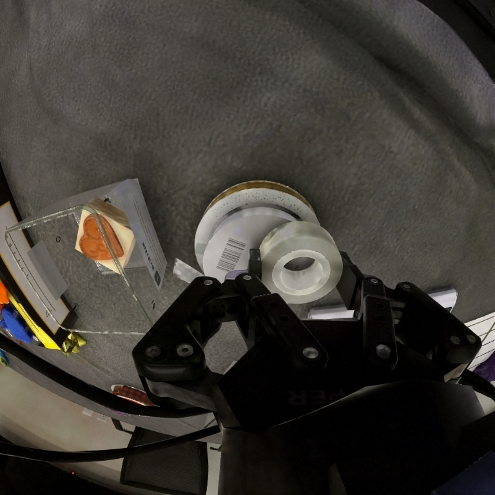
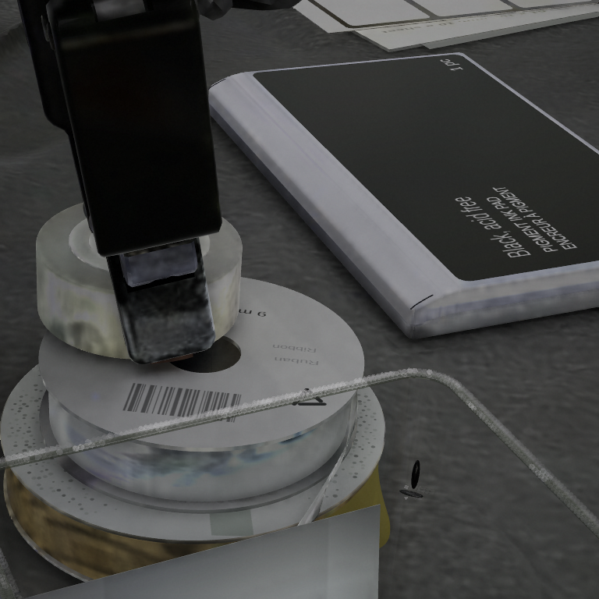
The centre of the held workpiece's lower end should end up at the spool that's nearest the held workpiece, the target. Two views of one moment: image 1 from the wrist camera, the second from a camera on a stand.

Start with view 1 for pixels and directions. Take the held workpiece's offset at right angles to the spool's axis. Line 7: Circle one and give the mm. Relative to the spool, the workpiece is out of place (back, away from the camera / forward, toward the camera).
Forward, toward the camera, 7.6 mm
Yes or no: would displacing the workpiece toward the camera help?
No
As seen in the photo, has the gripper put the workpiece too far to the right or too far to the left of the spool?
It has put it too far to the right.
